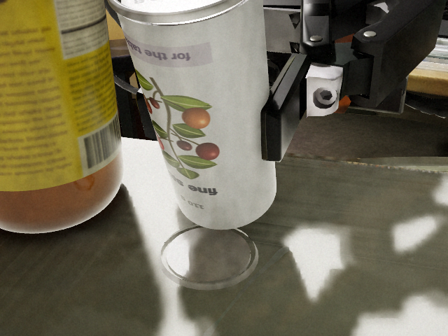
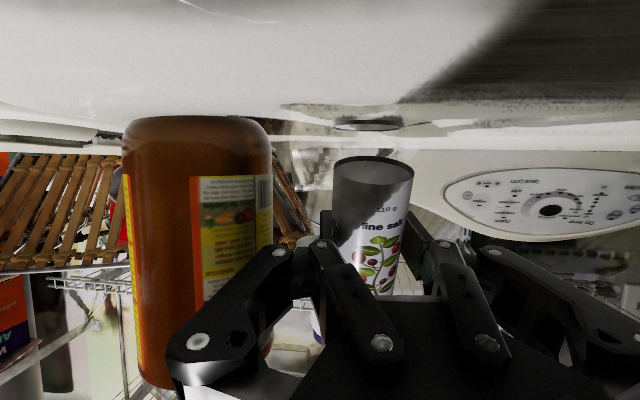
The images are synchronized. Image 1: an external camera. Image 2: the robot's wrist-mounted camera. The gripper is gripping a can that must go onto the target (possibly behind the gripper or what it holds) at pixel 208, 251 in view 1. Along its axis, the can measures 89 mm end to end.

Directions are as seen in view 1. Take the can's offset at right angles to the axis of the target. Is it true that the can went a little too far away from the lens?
Yes
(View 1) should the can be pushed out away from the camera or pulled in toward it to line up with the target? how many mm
pulled in toward the camera, 12.6 mm
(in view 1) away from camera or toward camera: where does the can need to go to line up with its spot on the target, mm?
toward camera, 12.6 mm
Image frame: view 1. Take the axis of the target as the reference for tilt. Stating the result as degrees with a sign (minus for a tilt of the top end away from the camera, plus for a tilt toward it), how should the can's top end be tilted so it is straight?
-18°
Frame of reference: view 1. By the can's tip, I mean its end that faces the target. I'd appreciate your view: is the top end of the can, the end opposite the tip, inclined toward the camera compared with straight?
Yes
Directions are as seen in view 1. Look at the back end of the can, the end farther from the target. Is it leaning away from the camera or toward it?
Toward it
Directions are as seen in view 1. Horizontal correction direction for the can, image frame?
left
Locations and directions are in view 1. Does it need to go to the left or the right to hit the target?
left
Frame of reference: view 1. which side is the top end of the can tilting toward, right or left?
left
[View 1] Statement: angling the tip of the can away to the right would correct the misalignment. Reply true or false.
false
